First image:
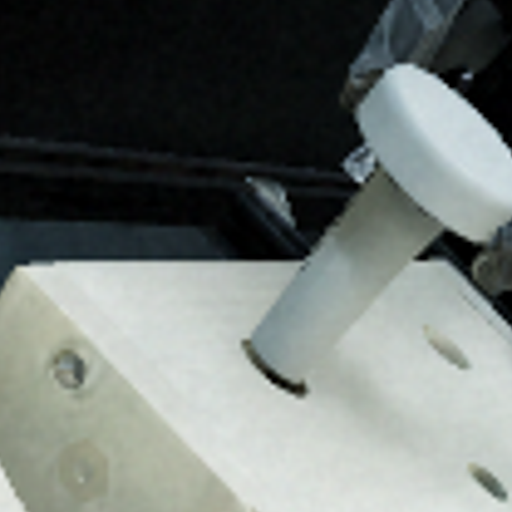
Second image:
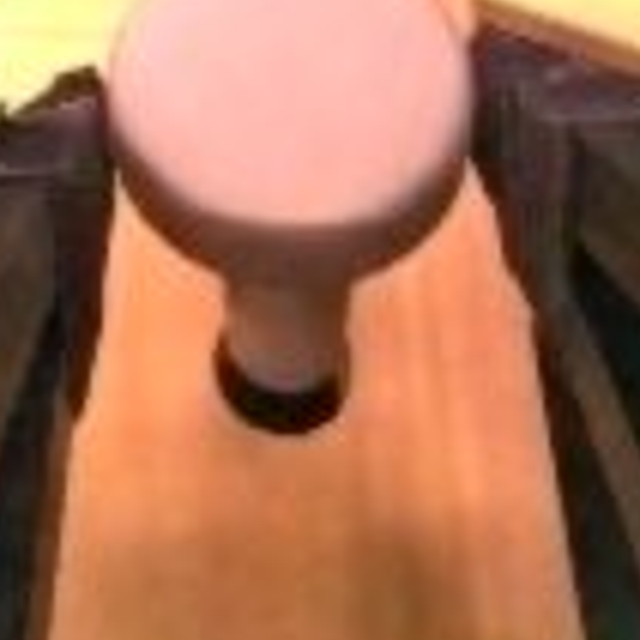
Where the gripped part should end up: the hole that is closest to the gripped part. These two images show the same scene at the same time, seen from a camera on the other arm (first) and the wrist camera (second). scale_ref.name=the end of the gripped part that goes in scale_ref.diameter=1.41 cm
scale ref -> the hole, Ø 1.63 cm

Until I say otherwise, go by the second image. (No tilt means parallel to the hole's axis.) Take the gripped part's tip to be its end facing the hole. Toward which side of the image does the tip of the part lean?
Right
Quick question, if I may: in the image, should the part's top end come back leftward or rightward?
It should come back 4° rightward.
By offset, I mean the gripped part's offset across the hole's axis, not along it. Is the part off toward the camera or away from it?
away
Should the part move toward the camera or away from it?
toward
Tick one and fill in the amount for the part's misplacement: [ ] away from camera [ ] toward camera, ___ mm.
Away from camera, 2.3 mm
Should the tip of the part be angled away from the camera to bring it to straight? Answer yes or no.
yes
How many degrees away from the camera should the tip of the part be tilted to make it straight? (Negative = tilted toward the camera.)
2°
